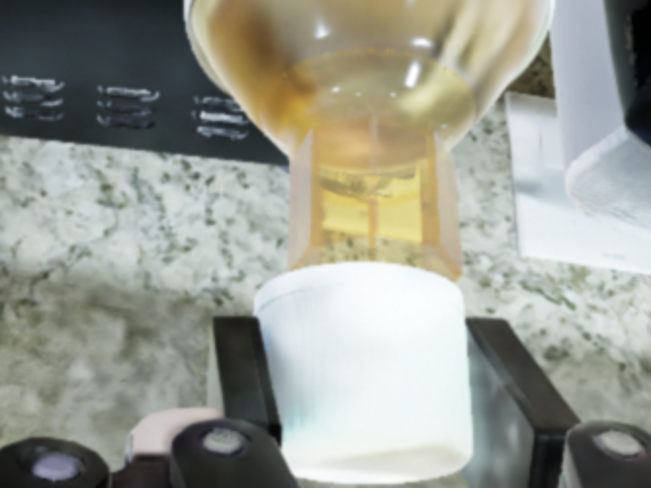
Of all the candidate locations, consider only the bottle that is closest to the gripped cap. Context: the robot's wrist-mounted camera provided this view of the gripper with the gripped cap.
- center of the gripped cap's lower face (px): [356, 302]
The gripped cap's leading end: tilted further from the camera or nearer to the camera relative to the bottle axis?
nearer
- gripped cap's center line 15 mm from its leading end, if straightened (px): [358, 393]
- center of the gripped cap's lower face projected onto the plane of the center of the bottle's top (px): [356, 275]
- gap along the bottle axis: 5 mm
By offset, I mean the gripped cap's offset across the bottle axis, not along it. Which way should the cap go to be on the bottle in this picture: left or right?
right
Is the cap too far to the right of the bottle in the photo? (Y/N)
N
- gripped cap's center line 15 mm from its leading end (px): [357, 396]
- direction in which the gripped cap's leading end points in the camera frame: [0.06, -0.89, 0.45]
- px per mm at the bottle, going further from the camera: 3.1
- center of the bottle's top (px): [373, 276]
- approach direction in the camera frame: [0.07, -0.85, 0.53]
